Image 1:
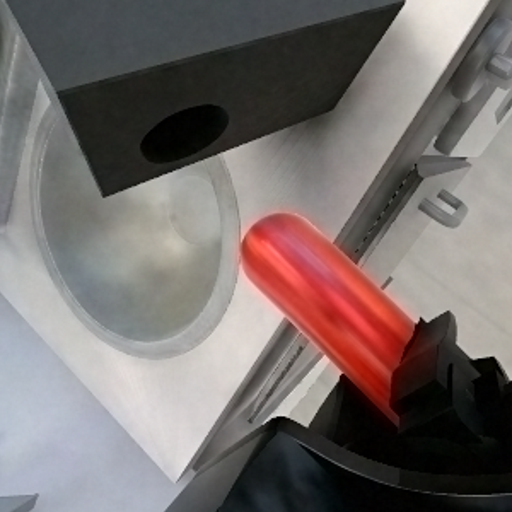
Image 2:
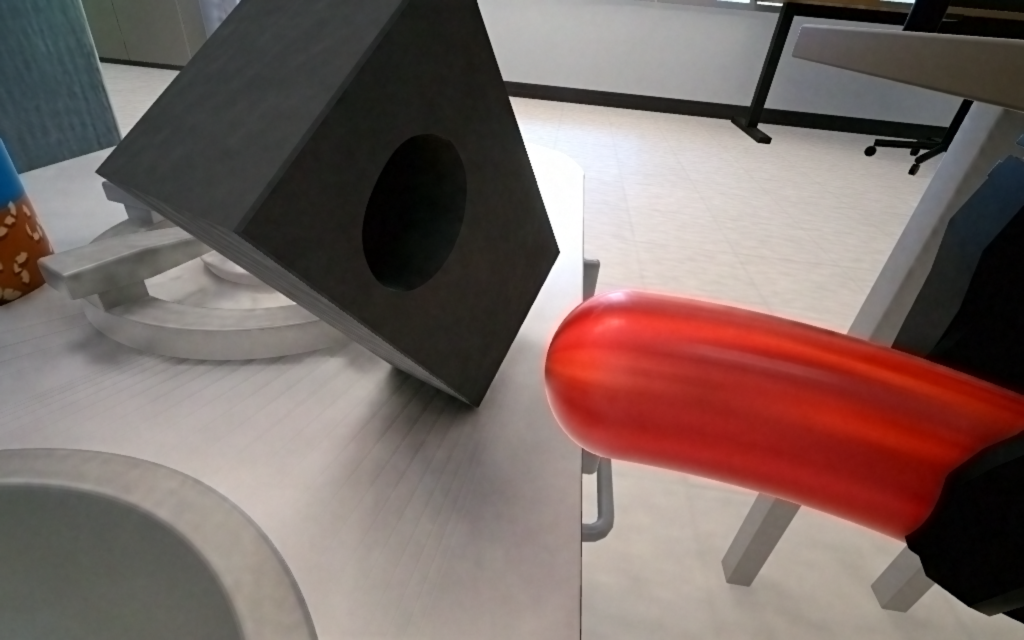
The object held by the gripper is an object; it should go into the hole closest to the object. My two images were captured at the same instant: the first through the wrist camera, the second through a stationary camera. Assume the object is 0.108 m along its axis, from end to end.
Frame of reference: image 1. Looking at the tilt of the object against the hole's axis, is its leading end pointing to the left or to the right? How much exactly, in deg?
Left, 15°
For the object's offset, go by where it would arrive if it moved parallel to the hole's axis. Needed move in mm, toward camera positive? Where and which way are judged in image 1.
12.3 mm
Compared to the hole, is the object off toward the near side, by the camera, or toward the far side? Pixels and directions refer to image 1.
Toward the far side, 12.3 mm.
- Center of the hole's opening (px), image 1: (186, 135)
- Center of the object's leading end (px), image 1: (253, 225)
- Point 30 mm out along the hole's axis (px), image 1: (238, 227)
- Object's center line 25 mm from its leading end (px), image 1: (310, 282)
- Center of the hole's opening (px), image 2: (421, 215)
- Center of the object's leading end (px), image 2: (550, 343)
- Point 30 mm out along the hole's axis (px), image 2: (576, 266)
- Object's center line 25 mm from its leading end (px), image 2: (704, 402)
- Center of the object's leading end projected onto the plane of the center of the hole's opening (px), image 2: (408, 285)
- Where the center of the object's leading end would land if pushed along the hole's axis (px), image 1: (206, 144)
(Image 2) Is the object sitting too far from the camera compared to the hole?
Yes
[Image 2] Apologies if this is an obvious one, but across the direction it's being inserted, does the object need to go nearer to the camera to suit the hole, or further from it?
nearer
